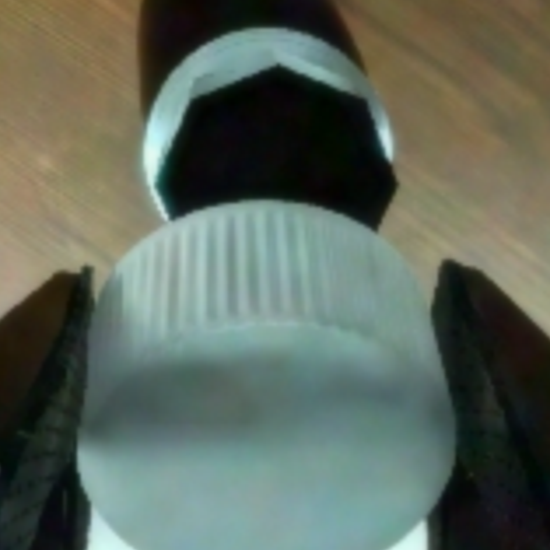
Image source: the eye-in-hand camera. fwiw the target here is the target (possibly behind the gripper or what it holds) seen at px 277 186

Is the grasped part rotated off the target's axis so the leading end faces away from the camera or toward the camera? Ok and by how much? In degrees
toward, 14°
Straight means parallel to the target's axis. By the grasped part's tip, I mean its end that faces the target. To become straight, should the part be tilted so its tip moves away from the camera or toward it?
It should be tilted so its tip moves away from the camera.
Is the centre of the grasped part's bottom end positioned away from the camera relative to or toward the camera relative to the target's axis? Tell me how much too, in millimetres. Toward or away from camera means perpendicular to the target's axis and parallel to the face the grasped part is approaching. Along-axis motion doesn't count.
away, 9.8 mm
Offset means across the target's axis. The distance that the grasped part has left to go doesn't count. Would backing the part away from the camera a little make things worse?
Yes
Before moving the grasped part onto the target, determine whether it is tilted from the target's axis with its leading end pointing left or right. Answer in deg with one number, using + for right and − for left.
3
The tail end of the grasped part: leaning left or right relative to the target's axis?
left
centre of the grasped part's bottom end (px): [260, 346]
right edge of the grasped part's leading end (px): [429, 319]
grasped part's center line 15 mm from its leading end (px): [268, 463]
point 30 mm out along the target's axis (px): [303, 287]
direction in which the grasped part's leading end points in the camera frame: [-0.02, -0.40, 0.92]
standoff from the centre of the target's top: 17.2 mm
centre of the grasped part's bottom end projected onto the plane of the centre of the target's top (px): [252, 281]
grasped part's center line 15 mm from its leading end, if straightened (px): [270, 424]
